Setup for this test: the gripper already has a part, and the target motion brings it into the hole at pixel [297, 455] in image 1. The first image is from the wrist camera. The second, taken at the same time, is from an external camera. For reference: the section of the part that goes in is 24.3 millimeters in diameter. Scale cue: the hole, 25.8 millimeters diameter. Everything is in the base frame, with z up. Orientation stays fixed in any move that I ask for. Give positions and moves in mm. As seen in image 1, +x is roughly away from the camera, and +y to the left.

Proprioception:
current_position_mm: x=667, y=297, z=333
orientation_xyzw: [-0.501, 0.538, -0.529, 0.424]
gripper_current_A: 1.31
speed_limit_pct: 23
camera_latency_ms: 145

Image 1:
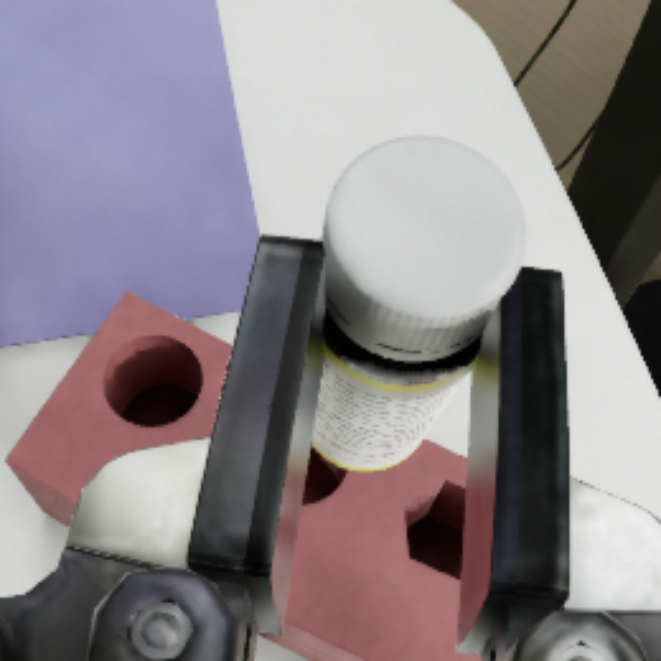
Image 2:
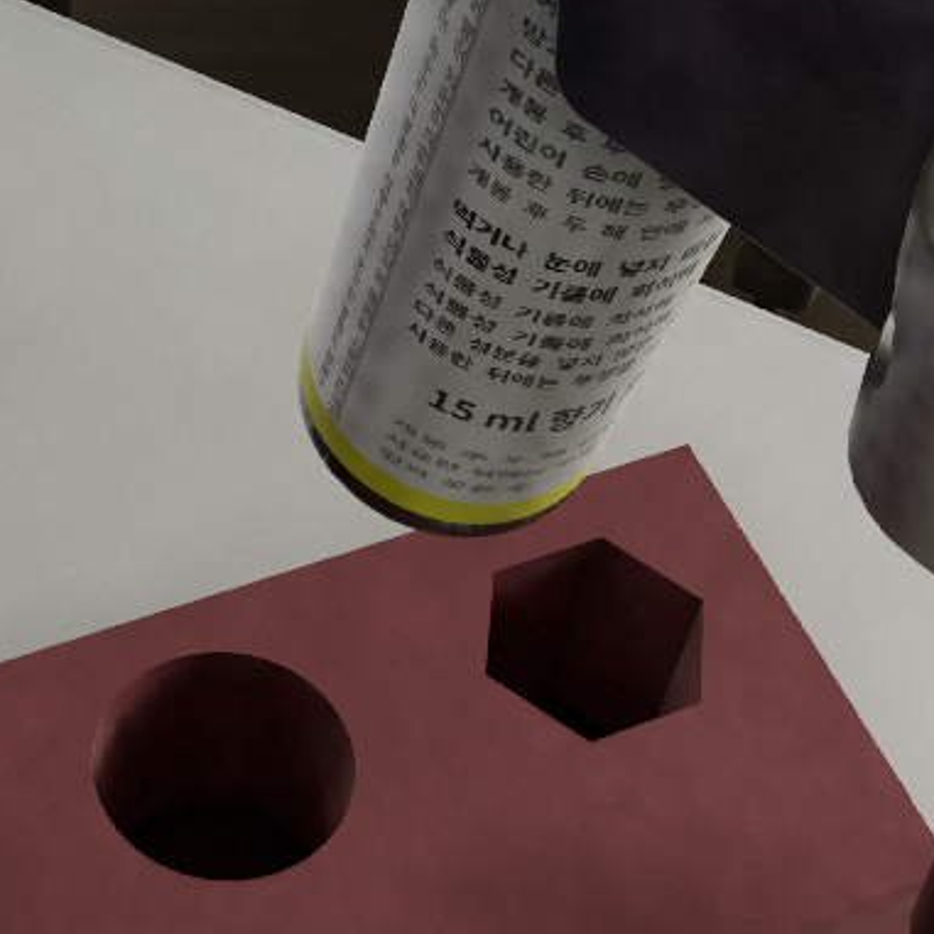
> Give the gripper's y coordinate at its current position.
297 mm
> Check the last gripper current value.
1.31 A
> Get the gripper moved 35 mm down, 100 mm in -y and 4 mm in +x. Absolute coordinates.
x=671, y=197, z=298
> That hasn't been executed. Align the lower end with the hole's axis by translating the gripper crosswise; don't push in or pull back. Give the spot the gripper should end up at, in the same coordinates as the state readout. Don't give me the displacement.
x=678, y=308, z=333
